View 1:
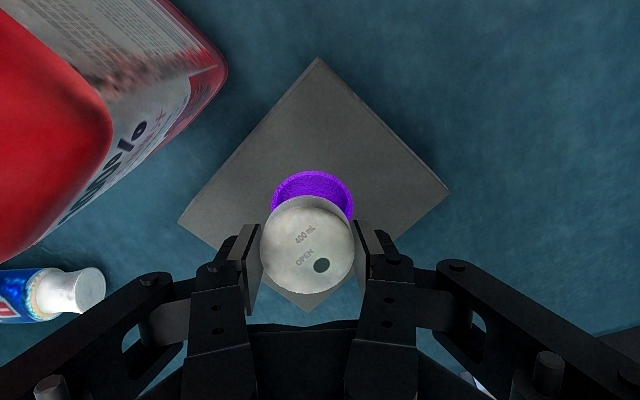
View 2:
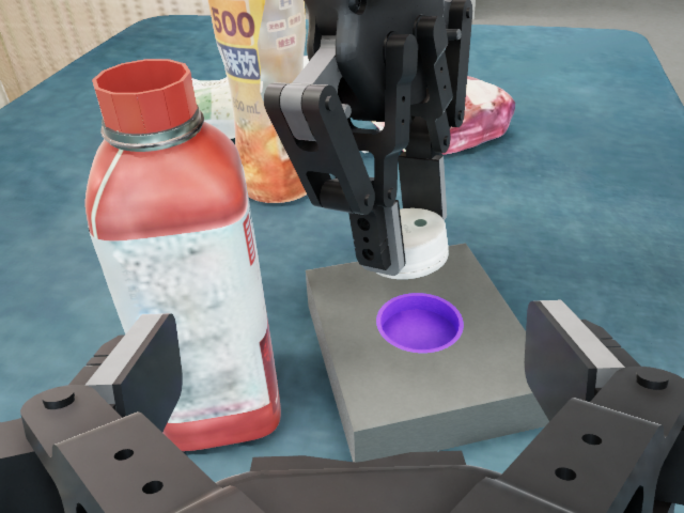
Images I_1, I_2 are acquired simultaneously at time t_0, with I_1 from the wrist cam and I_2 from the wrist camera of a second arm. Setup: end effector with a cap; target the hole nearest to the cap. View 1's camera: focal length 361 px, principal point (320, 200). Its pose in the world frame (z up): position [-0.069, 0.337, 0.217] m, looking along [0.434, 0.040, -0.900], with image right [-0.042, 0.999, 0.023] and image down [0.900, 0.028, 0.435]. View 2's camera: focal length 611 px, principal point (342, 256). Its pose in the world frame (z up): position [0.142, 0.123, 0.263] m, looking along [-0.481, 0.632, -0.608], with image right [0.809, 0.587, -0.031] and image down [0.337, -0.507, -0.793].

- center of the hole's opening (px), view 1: (312, 208)
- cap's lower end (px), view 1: (307, 236)
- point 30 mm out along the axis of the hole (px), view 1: (312, 236)
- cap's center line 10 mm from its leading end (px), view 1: (307, 245)
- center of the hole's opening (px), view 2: (419, 321)
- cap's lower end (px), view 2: (408, 256)
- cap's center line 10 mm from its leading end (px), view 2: (406, 240)
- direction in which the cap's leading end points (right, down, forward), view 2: [0.16, 0.84, 0.52]
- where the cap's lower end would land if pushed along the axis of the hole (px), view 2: (405, 318)
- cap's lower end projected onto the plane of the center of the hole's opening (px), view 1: (308, 197)

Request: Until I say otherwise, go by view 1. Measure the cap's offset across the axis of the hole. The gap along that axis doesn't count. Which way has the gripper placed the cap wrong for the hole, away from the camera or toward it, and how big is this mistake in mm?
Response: Toward the camera, 8 mm.

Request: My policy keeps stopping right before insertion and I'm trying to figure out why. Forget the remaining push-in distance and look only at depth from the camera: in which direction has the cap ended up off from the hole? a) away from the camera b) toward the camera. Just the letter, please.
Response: b

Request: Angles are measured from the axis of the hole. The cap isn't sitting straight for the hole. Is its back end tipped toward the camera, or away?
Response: Toward

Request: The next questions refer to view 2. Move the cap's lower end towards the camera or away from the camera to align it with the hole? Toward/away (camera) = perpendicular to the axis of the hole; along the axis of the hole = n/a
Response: towards

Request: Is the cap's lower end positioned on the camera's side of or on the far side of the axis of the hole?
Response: far side
